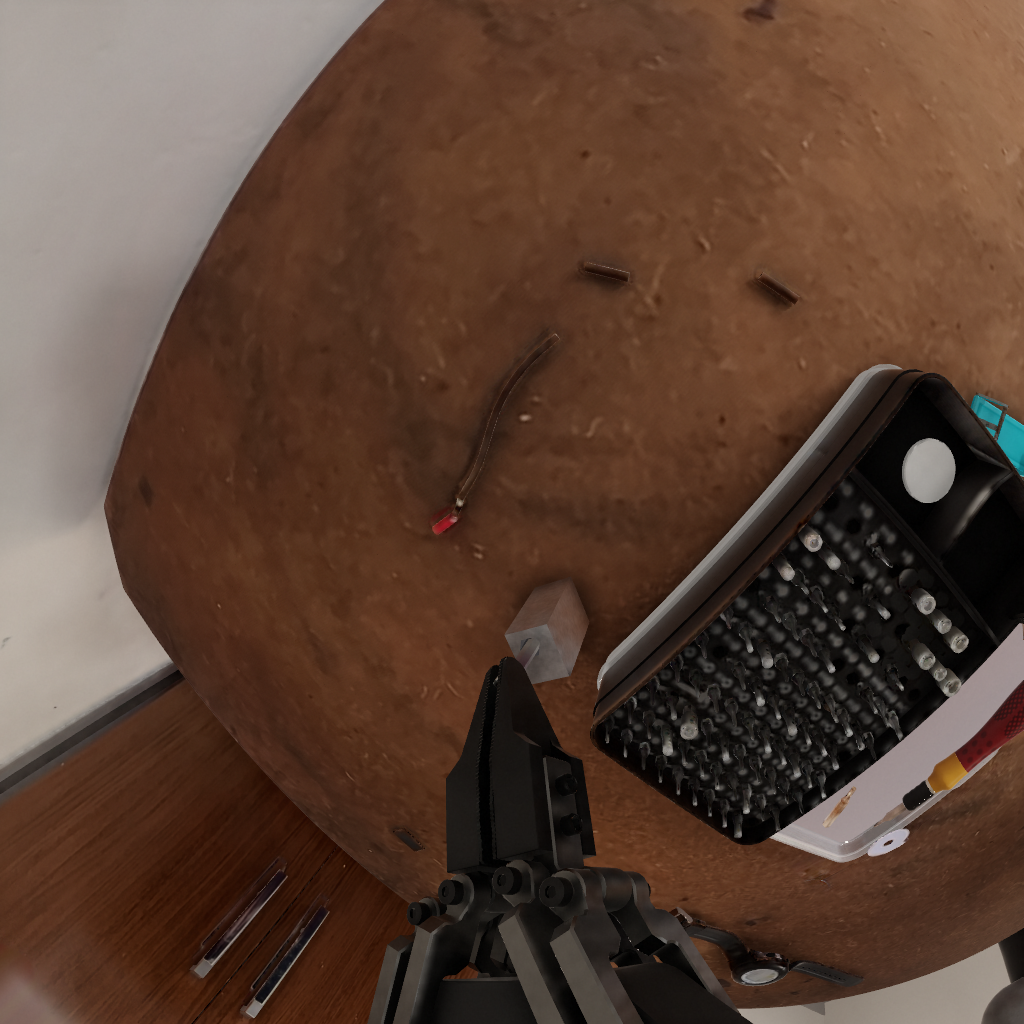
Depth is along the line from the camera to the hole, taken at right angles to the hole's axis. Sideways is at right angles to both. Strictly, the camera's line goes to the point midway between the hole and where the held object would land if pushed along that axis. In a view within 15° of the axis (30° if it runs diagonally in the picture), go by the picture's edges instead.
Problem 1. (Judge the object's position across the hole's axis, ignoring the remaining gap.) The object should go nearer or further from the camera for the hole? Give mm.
Further, 4 mm.
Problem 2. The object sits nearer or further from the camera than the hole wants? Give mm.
Nearer, 4 mm.
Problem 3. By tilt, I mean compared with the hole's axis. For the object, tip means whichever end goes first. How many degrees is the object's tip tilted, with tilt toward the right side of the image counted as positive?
3°
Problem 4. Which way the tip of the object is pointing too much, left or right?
It points too much to the right.
